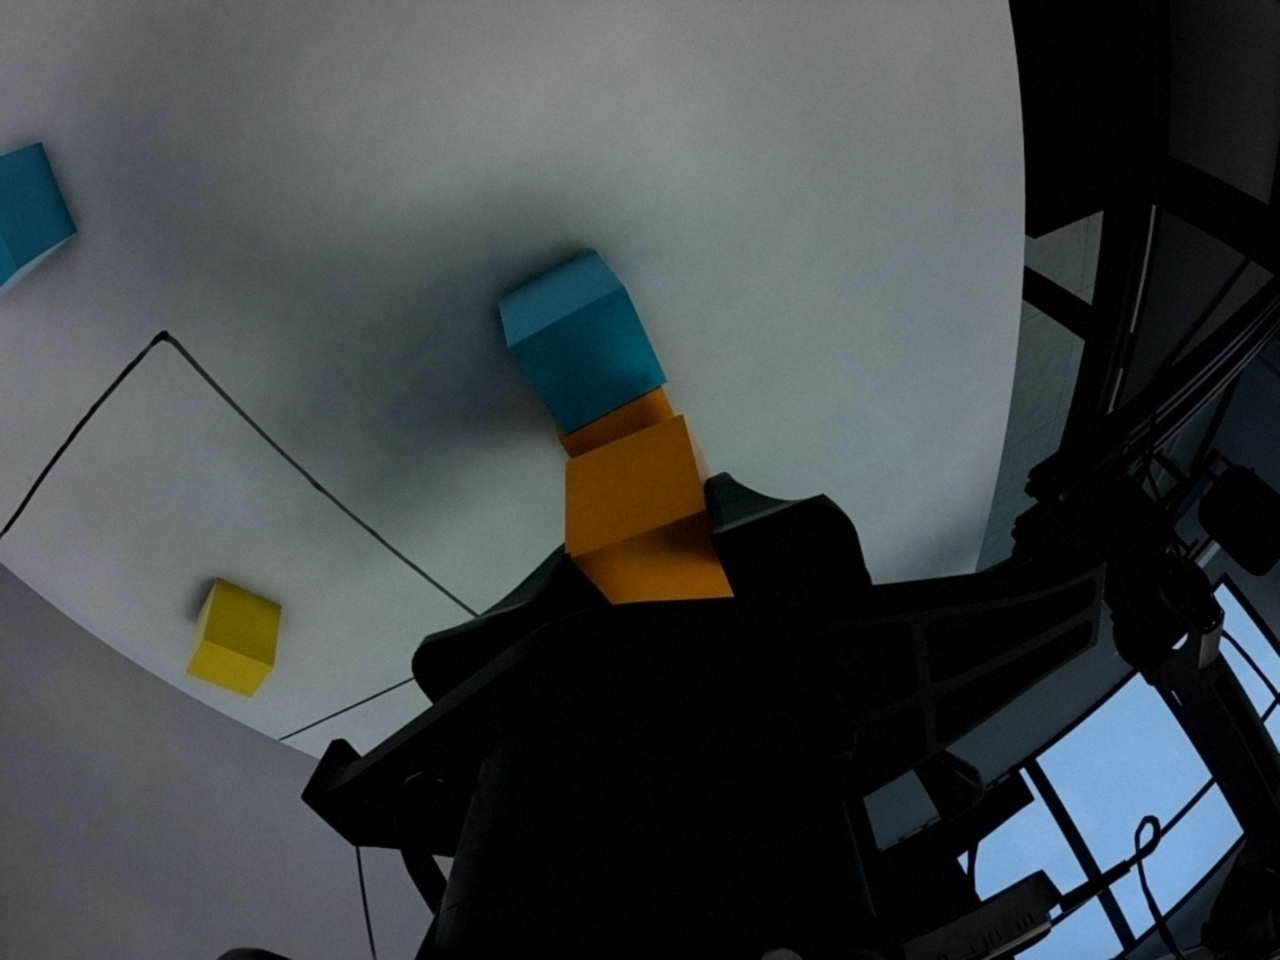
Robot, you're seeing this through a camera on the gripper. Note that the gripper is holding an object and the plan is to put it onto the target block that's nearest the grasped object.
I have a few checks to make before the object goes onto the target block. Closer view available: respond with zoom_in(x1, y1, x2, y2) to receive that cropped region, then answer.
zoom_in(440, 220, 840, 620)
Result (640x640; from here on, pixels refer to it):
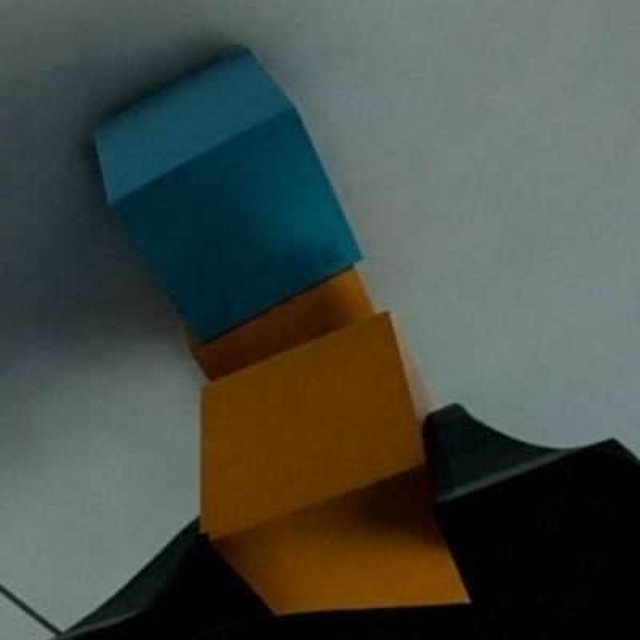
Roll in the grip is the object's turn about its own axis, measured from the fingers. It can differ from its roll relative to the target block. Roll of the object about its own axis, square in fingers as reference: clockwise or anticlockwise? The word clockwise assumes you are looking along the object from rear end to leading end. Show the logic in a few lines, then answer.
Across its leading end, its midline runs from [246, 448] to [423, 380]
Square in the fingers, that would run from [244, 446] to [424, 382]
So it's rolled about 2° anticlockwise
So: anticlockwise
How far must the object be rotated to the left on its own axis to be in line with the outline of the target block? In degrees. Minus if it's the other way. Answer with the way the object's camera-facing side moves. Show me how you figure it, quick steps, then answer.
Across its leading end, its midline runs from [246, 448] to [423, 380]
Matched to the target block, that would run from [244, 446] to [425, 383]
So it's rolled about 2° to the left
So: -2
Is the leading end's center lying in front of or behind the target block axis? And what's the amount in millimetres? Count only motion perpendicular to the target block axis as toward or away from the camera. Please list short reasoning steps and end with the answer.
Leading end at [333, 415], target block at [305, 370]
Gap along the axis ≈ 23.6 mm
Pushed straight on, it lands at [301, 348]
Its miss has a component of 21.9 px toward the viewer
Scale that way ≈ 3.35 px/mm
Offset = 21.9 / 3.35 = 6.5 mm
So: in front, 6.5 mm
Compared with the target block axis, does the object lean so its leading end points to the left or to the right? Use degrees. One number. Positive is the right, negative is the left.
12
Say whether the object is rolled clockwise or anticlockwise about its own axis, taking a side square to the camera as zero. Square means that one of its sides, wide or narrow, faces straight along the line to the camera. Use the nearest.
anticlockwise
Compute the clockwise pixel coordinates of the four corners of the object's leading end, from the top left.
[199, 386], [388, 308], [453, 441], [286, 503]
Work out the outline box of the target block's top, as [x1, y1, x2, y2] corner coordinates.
[188, 265, 409, 462]
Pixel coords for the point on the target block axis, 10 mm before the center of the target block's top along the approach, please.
[318, 397]
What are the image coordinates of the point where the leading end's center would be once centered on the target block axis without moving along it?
[337, 437]
